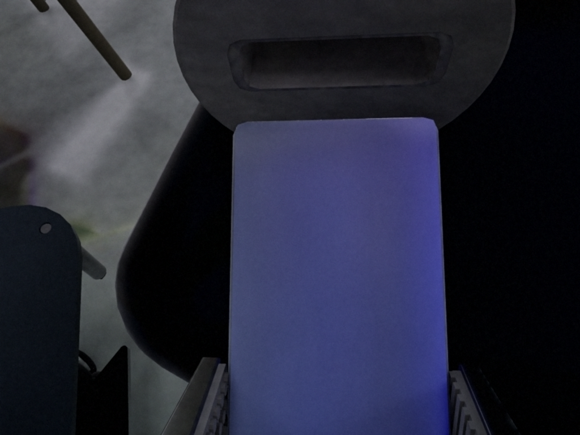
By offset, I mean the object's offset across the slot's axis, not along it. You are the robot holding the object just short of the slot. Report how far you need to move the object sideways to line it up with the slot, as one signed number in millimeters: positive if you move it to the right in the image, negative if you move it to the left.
+1.7 mm

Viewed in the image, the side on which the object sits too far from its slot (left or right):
Left

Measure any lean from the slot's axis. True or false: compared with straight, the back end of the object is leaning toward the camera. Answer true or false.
false

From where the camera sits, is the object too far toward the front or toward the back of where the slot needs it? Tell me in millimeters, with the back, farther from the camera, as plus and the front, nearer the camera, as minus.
+2.3 mm
